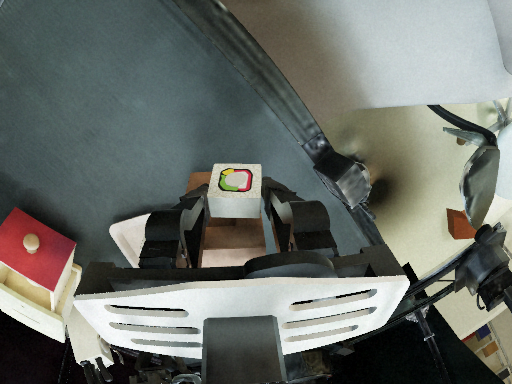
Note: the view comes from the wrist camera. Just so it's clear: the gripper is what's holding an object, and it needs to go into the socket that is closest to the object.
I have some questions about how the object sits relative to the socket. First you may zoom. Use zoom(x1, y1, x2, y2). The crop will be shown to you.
zoom(160, 130, 320, 290)
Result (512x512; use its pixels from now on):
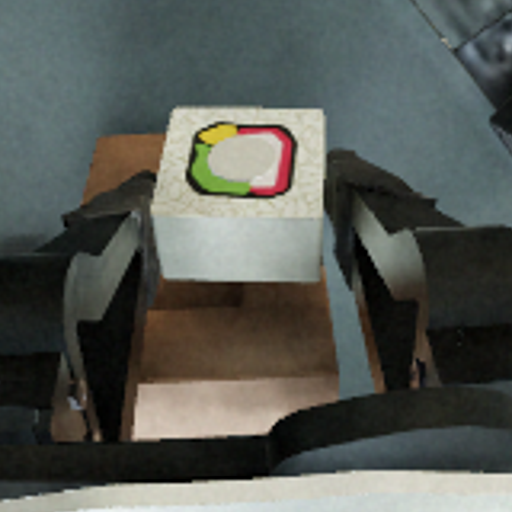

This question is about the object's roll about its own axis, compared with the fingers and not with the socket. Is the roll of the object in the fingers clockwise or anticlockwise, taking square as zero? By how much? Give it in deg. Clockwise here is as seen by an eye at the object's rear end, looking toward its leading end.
Clockwise, 6 degrees

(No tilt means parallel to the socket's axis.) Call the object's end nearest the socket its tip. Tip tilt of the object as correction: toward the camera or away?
As correction, the tip should be tilted 8° toward the camera.

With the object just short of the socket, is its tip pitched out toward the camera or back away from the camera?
Back away from the camera

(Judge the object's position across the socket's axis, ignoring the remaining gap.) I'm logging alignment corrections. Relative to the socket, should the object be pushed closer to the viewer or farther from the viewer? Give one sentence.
It should be pushed farther from the viewer.

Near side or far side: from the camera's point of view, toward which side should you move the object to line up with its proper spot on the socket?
Far side

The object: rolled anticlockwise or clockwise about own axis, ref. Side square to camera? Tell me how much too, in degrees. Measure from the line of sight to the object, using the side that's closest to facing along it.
Clockwise, 7 degrees

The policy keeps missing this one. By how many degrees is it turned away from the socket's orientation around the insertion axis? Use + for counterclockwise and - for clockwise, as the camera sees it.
-5°

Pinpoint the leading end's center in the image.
[246, 224]

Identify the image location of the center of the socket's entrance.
[170, 258]

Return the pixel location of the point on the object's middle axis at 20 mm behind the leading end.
[242, 163]

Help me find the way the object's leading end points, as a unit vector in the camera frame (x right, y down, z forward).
[-0.01, 0.72, 0.70]

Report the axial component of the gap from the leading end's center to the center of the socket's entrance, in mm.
14 mm

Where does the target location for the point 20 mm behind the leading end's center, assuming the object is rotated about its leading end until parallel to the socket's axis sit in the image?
[242, 156]

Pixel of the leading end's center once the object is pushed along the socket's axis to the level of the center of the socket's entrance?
[248, 266]

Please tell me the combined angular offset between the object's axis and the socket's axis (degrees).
8 degrees
